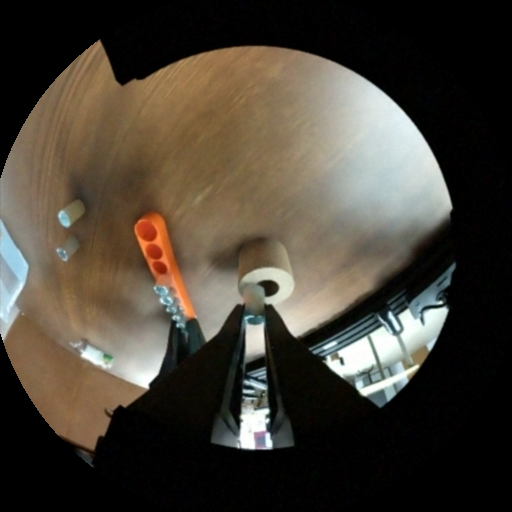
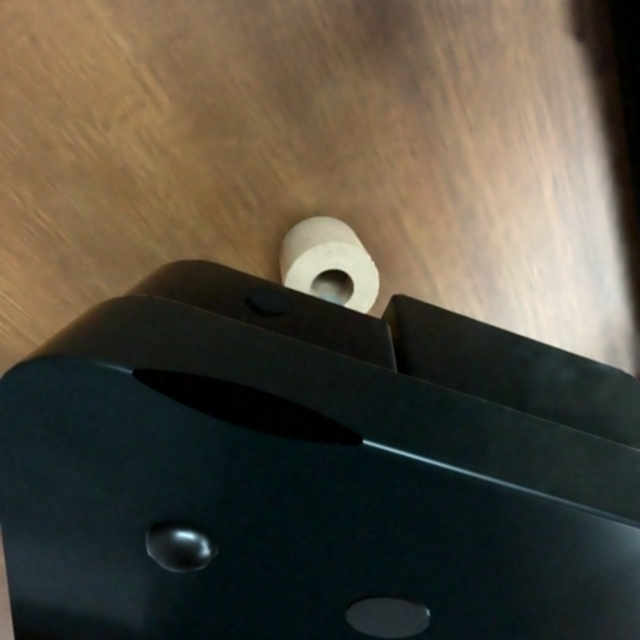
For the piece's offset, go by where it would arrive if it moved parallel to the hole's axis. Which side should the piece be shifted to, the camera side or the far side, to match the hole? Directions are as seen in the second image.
The camera side, 6.2 mm.
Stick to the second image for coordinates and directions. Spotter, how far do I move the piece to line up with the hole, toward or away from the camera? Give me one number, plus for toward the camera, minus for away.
+6.2 mm
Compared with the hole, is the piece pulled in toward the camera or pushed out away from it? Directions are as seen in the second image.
Pushed out
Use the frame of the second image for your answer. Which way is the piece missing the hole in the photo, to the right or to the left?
It's missing it to the left.
